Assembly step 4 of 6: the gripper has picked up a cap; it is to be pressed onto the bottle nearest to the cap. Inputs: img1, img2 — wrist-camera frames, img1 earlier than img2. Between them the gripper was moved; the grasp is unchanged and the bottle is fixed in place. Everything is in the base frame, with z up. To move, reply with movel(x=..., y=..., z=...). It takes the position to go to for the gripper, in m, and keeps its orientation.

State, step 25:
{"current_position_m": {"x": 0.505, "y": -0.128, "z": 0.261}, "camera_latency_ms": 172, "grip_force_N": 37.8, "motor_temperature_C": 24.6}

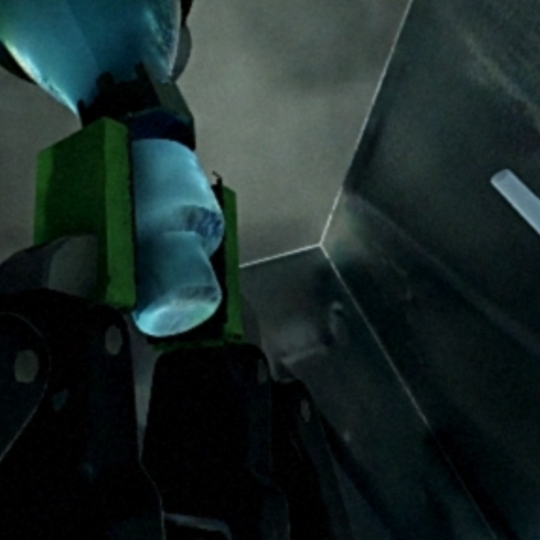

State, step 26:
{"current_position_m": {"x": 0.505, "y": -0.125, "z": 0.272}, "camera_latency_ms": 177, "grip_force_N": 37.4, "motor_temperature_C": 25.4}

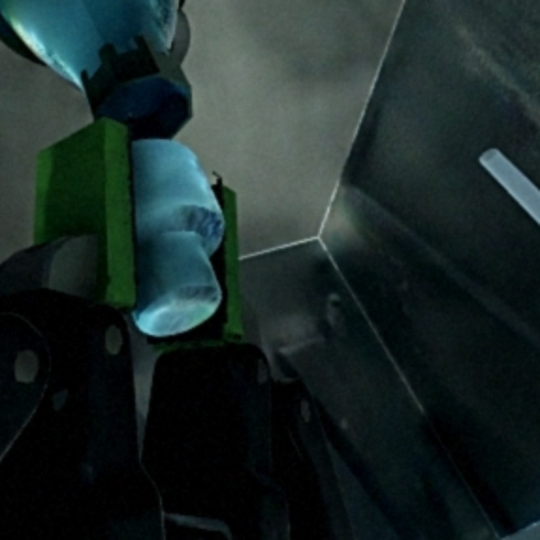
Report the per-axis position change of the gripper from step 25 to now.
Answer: {"x": 0.000, "y": 0.003, "z": 0.011}

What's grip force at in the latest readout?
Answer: 37.4 N

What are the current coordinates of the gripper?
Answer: {"x": 0.505, "y": -0.125, "z": 0.272}
